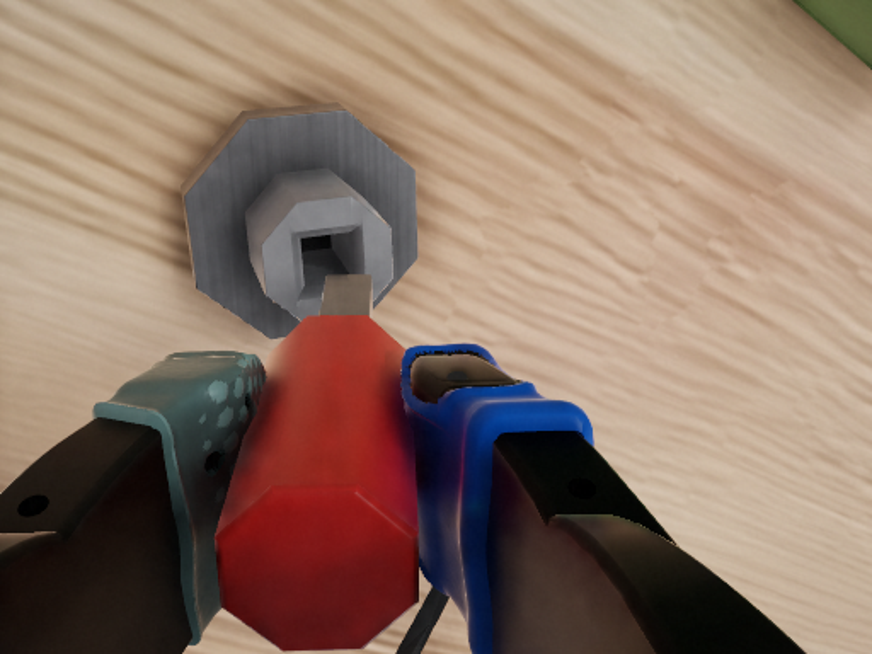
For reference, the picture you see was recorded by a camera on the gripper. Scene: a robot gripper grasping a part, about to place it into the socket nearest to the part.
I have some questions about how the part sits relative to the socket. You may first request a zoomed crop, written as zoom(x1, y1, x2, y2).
zoom(220, 160, 460, 400)
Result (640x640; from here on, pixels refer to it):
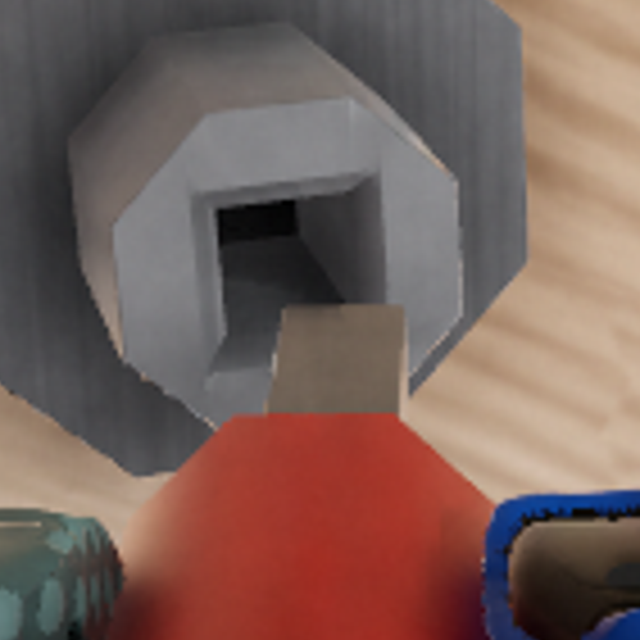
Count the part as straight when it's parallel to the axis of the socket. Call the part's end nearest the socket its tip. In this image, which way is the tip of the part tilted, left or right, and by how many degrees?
Right, 16 degrees
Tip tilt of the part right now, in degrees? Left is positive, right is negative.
-16°
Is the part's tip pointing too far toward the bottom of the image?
Yes
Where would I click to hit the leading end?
(347, 352)
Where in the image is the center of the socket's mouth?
(292, 272)
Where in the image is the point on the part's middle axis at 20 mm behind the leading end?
(333, 474)
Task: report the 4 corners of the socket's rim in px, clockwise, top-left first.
(197, 200), (372, 178), (382, 341), (212, 366)
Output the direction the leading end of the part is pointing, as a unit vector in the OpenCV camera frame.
[-0.04, -0.38, 0.93]
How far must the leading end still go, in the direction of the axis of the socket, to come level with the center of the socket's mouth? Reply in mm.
15 mm
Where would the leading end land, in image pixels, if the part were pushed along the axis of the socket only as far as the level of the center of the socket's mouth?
(295, 274)
